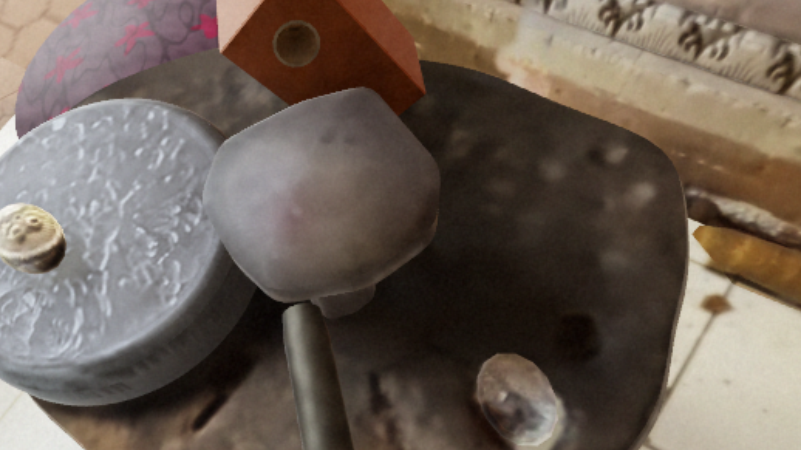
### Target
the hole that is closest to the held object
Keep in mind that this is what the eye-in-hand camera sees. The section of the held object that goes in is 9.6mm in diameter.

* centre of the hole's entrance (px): (296, 44)
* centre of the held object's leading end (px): (301, 313)
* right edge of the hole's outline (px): (317, 42)
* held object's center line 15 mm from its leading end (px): (314, 377)
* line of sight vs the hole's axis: 37°
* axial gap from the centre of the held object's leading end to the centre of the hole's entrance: 77 mm
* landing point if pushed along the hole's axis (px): (273, 48)

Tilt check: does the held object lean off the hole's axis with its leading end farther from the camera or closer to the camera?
farther

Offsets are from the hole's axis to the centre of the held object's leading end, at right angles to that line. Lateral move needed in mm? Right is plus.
6 mm

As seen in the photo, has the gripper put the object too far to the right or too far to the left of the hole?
It has put it too far to the left.

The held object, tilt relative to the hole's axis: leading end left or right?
left

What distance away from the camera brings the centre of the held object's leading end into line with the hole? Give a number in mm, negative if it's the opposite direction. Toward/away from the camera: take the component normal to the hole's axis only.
0

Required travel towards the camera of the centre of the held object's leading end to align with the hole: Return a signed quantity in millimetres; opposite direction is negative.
0
